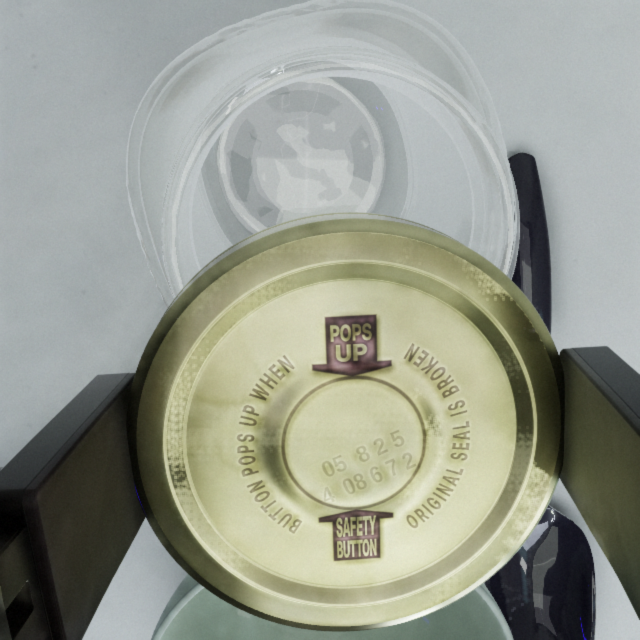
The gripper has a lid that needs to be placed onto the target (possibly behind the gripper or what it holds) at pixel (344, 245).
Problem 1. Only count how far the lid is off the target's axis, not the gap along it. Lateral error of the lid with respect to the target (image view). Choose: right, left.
Left
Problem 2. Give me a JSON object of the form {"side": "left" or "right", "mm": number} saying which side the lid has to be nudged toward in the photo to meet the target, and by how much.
{"side": "right", "mm": 8.3}
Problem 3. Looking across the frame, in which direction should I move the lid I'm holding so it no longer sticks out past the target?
To the right.
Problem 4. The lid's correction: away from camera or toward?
Toward the camera.
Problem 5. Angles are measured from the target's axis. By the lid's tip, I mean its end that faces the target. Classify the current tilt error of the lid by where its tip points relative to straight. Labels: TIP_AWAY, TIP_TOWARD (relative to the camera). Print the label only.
TIP_AWAY
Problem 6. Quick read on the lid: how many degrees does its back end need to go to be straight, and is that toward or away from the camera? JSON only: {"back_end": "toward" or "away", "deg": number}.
{"back_end": "away", "deg": 3}
